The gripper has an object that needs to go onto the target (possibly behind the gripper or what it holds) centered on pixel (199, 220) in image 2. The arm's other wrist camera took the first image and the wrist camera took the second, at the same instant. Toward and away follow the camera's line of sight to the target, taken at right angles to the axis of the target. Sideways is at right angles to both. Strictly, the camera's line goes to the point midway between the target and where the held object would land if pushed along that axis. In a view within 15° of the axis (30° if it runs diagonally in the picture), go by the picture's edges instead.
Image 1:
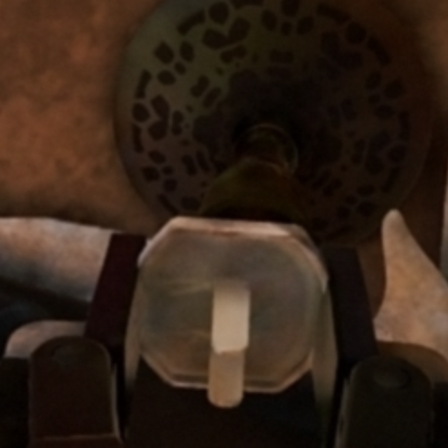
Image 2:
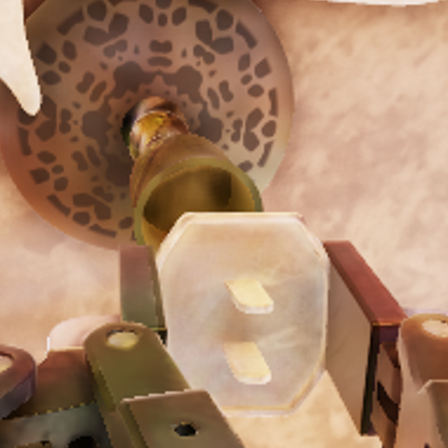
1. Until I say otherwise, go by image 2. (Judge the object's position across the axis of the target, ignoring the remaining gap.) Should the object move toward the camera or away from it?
toward

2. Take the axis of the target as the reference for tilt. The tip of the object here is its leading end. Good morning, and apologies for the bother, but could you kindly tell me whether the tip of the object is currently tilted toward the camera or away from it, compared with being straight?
Away

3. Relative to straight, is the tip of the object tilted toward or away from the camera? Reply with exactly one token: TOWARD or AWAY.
AWAY

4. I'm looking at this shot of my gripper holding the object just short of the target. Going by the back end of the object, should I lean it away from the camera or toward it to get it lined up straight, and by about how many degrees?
Away from the camera, 13°
